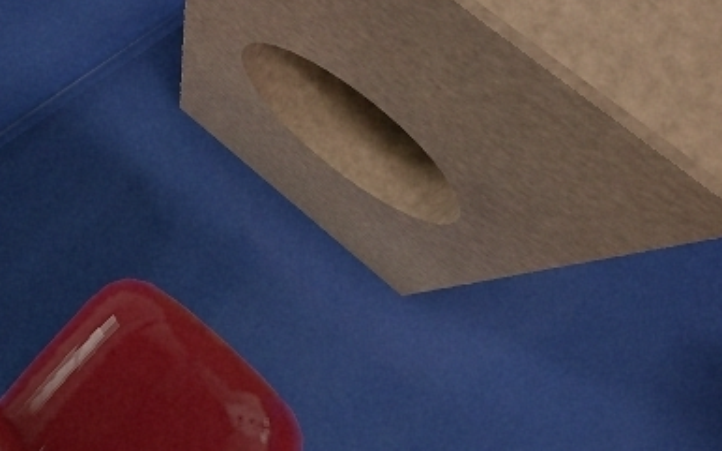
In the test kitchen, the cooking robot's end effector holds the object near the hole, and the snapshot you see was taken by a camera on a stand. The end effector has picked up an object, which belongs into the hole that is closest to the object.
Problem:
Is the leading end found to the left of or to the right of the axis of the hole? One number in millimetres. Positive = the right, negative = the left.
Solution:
3.9
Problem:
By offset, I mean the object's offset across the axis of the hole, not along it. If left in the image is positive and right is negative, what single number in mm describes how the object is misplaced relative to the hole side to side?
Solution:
-3.9 mm
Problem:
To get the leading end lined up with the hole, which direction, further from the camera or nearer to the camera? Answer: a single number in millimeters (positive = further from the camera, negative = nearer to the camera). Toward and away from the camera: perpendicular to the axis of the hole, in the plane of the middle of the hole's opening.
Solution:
6.6
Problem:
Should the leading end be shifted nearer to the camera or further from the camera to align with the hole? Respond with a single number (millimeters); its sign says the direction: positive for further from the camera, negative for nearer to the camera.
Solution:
6.6
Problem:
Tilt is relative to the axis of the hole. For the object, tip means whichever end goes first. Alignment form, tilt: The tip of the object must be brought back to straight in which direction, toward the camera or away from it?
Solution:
The tip must be brought back 2° toward the camera.
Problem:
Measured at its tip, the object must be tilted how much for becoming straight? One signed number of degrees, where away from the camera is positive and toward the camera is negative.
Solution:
-2°
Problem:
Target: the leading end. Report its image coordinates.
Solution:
(221, 344)
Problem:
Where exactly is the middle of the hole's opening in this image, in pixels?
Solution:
(343, 134)
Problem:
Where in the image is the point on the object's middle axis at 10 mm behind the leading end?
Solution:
(158, 424)
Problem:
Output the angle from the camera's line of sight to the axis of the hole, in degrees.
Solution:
74
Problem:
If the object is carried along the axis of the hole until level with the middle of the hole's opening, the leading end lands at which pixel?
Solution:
(380, 143)
